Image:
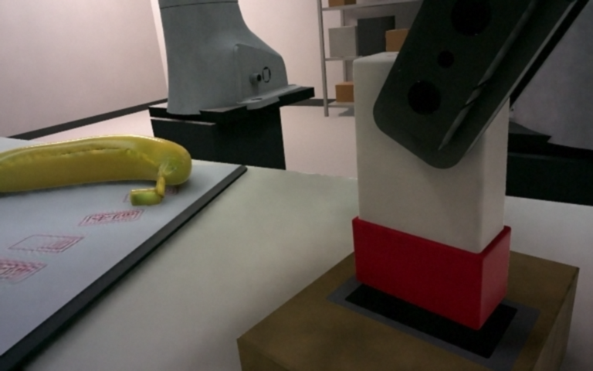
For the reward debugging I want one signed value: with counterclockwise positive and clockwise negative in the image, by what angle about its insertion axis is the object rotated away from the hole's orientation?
-3°

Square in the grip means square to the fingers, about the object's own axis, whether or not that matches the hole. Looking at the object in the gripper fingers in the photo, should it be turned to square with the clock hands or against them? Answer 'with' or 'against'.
against

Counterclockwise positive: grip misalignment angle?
-5°

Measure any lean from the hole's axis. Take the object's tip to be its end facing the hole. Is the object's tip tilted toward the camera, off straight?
No.

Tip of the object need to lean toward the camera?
Yes

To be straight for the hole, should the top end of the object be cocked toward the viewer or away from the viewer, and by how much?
Away from the viewer, 2°
